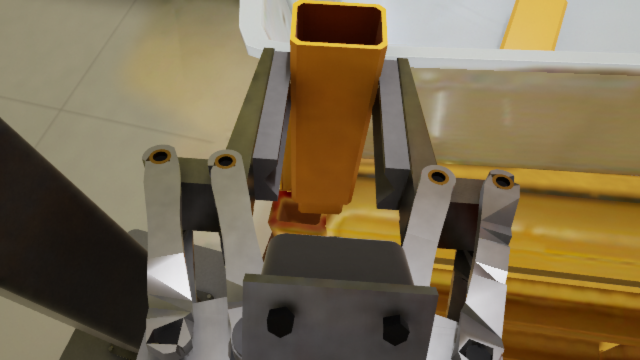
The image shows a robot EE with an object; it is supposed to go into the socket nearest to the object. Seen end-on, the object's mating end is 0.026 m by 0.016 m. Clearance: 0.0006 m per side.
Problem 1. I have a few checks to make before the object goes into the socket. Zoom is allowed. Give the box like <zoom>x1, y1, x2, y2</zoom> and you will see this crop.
<zoom>220, 70, 380, 230</zoom>
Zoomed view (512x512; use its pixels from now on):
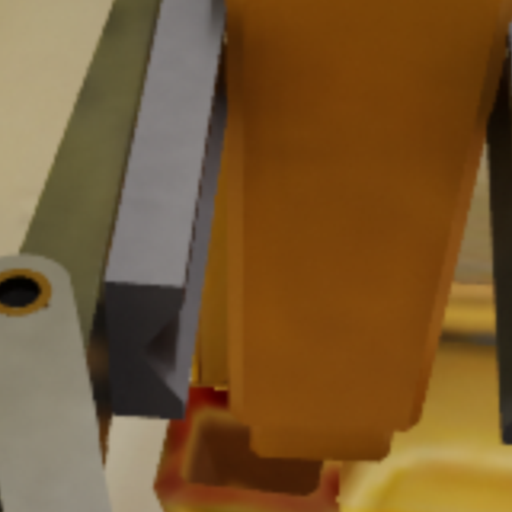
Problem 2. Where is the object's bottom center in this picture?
x=320, y=421
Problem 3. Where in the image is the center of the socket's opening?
x=254, y=449
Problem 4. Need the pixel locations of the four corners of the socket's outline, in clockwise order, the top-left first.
x=195, y=403, x=331, y=417, x=317, y=498, x=177, y=482
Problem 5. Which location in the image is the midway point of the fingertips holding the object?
x=364, y=18
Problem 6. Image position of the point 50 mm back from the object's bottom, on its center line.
x=335, y=284
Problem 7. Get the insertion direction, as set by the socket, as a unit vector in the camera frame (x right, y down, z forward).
[0.09, 0.49, 0.87]
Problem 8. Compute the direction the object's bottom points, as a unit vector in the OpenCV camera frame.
[-0.05, 0.48, 0.87]
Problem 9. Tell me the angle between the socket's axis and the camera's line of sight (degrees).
27 degrees
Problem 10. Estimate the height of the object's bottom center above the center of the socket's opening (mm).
5 mm
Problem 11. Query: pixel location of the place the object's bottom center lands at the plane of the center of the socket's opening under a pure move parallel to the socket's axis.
x=323, y=432
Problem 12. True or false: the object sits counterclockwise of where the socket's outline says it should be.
True.
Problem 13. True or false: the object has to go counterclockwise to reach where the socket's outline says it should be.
False.
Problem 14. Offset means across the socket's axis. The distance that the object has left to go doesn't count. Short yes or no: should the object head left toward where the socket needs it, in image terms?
Yes
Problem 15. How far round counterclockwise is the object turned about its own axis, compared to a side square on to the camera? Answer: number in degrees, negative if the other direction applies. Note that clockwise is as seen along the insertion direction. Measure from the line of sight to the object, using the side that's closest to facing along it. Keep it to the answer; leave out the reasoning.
4
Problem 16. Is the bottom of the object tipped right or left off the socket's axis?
left
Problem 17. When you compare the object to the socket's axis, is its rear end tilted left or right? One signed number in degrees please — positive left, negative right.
-8
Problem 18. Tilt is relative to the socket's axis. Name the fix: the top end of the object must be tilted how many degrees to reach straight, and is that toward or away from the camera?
2 degrees away from the camera
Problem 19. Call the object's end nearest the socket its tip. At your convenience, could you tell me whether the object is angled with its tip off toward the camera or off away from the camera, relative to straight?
Away
